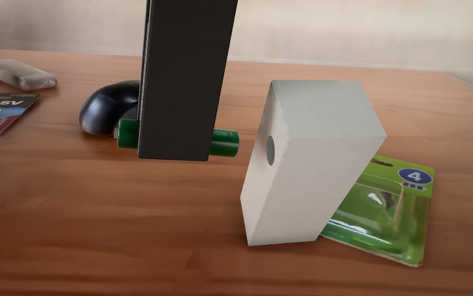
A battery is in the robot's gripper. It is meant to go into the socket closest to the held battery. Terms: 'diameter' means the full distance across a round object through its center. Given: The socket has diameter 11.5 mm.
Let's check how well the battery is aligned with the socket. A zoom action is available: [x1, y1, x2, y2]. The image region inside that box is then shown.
[200, 90, 300, 190]
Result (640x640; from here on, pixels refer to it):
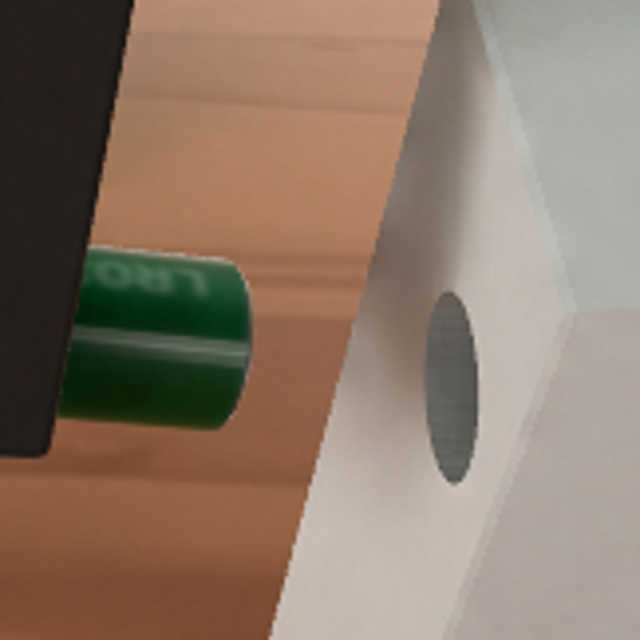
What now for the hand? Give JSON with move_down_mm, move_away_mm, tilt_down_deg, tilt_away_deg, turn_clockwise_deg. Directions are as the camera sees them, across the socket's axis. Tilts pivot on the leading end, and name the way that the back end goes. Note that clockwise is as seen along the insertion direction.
{"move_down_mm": 2.8, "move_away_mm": -3.7, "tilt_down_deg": 6, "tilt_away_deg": 8, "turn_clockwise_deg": 0}
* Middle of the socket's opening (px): (450, 387)
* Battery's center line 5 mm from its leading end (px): (147, 338)
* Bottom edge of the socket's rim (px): (453, 484)
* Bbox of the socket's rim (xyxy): [424, 291, 478, 484]
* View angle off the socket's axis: 74°
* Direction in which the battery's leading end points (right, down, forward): [0.94, 0.08, 0.32]
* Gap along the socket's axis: 12.8 mm
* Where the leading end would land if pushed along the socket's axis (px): (432, 340)
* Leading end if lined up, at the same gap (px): (239, 393)
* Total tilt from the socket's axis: 10°
